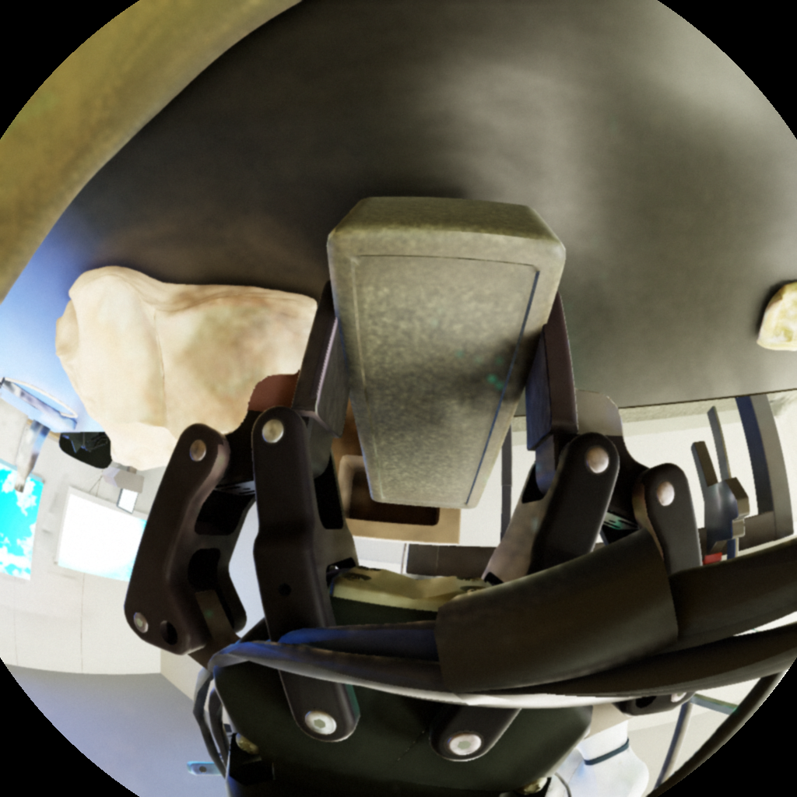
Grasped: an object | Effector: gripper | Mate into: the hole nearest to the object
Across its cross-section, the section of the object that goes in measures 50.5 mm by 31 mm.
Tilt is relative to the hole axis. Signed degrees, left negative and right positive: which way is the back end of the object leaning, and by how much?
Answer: +2.2°
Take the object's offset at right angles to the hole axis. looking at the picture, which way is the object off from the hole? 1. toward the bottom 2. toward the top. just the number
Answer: 2
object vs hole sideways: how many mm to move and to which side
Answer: 18.3 mm, left
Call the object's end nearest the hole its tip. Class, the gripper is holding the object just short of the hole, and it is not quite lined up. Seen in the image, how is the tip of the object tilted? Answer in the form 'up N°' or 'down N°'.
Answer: down 15.7°
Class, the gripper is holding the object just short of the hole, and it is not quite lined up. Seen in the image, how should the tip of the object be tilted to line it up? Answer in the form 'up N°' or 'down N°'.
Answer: up 15.7°
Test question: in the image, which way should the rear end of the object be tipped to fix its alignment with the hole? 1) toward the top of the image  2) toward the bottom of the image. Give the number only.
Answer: 2
